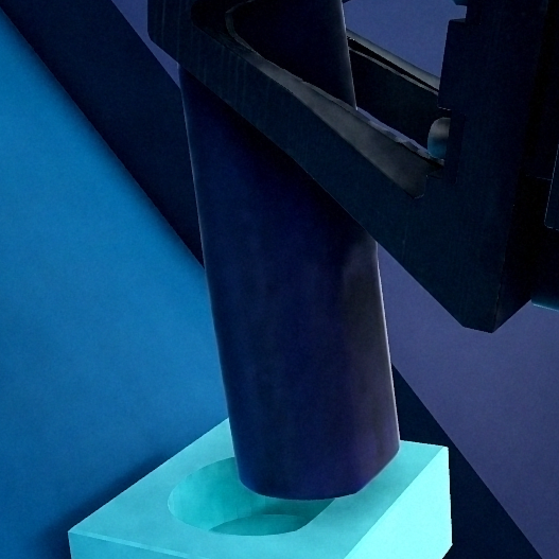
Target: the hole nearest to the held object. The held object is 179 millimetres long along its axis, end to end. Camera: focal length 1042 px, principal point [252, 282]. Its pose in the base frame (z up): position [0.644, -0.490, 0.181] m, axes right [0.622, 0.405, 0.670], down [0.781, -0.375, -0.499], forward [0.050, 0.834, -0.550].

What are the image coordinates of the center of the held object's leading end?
[321, 467]

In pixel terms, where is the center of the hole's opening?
[260, 491]

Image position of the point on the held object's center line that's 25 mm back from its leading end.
[304, 350]

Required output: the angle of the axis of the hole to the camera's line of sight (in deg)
64.4

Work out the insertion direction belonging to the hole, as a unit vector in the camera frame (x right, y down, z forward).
[0.09, 0.97, 0.25]

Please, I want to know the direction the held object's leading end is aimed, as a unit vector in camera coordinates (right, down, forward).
[0.14, 0.97, 0.21]

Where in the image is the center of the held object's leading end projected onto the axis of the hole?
[259, 470]

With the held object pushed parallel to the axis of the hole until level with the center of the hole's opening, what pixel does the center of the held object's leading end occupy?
[322, 488]

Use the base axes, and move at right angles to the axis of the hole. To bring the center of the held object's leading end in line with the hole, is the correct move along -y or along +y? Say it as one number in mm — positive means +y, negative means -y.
-4.3

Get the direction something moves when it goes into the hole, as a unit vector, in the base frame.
[0.82, -0.12, -0.56]

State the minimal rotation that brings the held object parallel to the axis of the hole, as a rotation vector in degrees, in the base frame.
[1, 4, 0]

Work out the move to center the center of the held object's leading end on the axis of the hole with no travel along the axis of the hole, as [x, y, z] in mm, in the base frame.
[-7.2, -4.3, -9.6]

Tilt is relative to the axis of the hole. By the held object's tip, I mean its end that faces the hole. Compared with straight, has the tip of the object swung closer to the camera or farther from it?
closer

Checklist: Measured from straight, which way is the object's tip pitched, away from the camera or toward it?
The tip is pitched 2.0° toward the camera.

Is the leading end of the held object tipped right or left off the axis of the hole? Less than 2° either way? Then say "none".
Right

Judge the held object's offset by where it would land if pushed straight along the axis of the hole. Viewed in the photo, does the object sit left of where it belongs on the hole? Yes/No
No

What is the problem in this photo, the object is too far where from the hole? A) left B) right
B

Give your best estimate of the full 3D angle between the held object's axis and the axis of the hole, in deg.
3.9
